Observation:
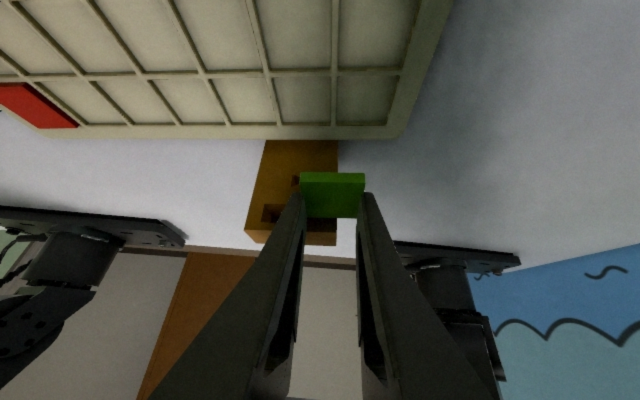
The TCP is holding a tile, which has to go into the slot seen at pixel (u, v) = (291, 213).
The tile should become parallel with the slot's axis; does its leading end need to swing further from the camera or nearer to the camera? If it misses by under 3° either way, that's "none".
Further

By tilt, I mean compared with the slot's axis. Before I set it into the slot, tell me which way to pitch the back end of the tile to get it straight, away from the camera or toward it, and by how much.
Toward the camera by 7°

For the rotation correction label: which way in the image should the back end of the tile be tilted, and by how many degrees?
Left, 3°

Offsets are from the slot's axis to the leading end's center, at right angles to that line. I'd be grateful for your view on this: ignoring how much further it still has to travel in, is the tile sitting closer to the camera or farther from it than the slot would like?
closer

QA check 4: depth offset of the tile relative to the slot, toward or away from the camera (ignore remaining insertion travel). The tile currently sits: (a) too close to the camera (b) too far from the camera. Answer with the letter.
a

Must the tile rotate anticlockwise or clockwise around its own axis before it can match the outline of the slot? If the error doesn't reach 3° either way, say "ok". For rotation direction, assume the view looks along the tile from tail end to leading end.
ok

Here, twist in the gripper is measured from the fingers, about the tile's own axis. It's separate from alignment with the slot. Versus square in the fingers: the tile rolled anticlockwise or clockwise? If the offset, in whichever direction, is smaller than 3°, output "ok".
ok

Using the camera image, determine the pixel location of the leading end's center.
(331, 213)

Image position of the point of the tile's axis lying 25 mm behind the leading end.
(332, 177)

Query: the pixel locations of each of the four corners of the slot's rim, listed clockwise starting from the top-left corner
(264, 203), (322, 204), (321, 224), (260, 222)

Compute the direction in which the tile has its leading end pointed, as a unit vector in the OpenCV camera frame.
[0.03, 0.60, 0.80]

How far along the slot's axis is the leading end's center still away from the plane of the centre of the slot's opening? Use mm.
4.0 mm

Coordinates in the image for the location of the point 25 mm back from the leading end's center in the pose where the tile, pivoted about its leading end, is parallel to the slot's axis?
(331, 183)

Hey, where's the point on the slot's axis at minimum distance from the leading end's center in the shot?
(290, 209)

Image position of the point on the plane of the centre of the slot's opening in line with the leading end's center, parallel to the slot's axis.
(331, 217)
